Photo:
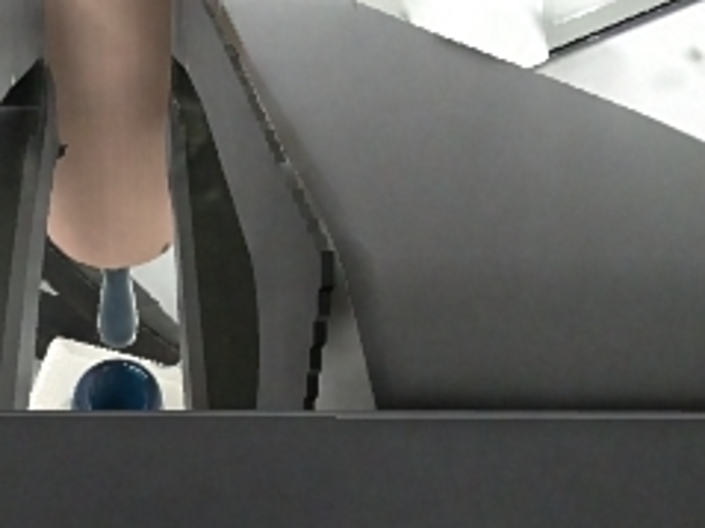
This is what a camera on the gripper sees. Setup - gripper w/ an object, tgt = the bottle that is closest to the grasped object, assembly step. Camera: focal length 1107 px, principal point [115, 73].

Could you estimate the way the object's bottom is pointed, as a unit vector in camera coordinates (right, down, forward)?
[0.01, 0.71, 0.70]
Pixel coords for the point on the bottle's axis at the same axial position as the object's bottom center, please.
[116, 350]
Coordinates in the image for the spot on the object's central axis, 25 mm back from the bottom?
[115, 211]
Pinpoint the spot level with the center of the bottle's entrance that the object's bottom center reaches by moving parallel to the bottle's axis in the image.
[118, 381]
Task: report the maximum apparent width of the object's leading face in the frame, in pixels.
36
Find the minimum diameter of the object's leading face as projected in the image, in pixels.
31
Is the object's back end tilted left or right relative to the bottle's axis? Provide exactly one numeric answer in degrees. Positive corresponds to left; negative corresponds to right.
0.2
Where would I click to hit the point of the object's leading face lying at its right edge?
[136, 337]
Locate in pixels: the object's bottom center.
[118, 337]
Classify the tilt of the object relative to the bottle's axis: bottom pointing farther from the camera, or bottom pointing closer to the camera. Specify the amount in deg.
1.5 deg farther
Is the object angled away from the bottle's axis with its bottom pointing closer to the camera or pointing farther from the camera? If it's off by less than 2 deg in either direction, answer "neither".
neither
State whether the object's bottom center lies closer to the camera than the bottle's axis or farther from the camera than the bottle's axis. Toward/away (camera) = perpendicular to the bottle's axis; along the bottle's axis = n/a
farther
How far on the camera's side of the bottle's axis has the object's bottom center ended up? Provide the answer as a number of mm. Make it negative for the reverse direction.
-1.7
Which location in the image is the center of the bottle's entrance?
[117, 393]
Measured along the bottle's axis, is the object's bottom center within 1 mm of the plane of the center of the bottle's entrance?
no
